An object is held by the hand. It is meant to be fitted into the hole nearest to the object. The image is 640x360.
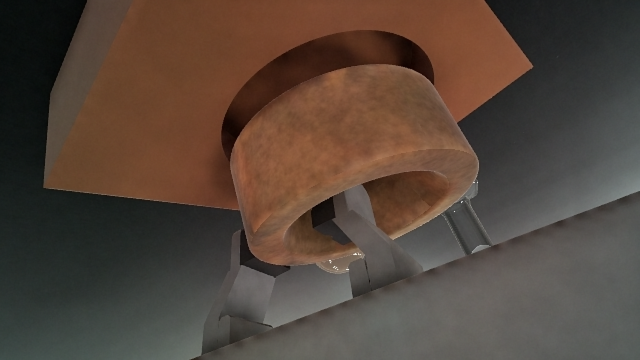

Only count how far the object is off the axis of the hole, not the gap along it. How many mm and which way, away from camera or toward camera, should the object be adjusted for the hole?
4.3 mm toward the camera.
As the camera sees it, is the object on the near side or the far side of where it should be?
the far side
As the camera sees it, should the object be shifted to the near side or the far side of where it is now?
the near side
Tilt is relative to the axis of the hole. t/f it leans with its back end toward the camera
false
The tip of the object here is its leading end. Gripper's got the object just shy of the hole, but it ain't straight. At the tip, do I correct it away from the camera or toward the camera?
Away
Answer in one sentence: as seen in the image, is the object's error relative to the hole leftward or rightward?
Its error is leftward.
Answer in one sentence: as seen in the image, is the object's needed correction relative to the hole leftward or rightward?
Its needed correction is rightward.
